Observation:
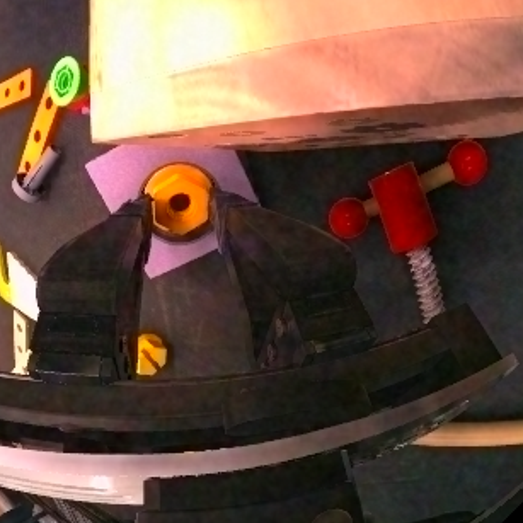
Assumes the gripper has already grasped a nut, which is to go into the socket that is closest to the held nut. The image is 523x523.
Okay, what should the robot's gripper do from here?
Shift the nut 0.42 cm farther from the camera. Then slide it straight in.
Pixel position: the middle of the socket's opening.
[180, 205]
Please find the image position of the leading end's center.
[179, 198]
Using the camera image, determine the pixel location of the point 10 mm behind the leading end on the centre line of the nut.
[180, 205]
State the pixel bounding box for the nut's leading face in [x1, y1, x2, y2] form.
[143, 163, 214, 232]
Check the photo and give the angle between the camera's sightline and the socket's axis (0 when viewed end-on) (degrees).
17°
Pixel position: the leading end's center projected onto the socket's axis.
[180, 207]
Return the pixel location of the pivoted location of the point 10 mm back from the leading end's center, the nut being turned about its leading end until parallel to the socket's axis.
[180, 204]
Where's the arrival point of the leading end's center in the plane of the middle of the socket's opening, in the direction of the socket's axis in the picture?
[179, 197]
